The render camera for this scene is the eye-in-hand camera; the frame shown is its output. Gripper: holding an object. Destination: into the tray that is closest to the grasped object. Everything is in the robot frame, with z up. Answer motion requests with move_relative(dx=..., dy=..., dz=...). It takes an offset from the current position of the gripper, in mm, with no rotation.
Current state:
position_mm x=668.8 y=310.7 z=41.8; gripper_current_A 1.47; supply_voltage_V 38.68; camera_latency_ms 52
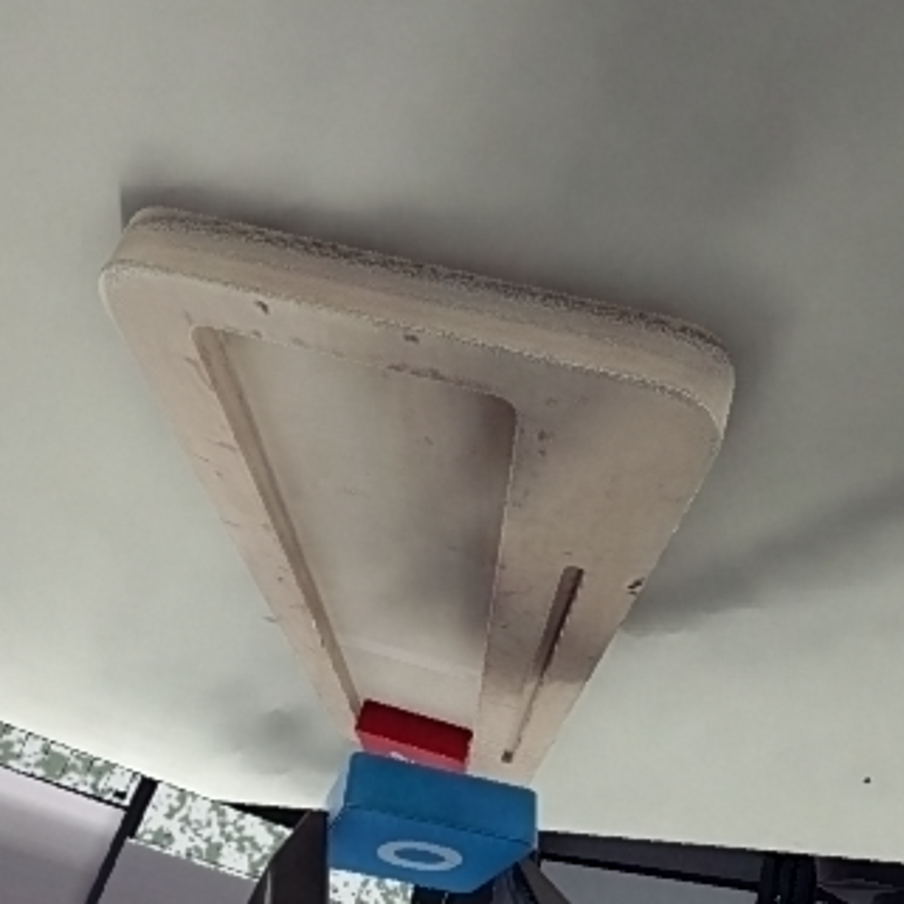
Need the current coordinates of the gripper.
x=668.8 y=310.7 z=41.8
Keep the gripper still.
move_relative(dx=0.0, dy=0.0, dz=0.0)
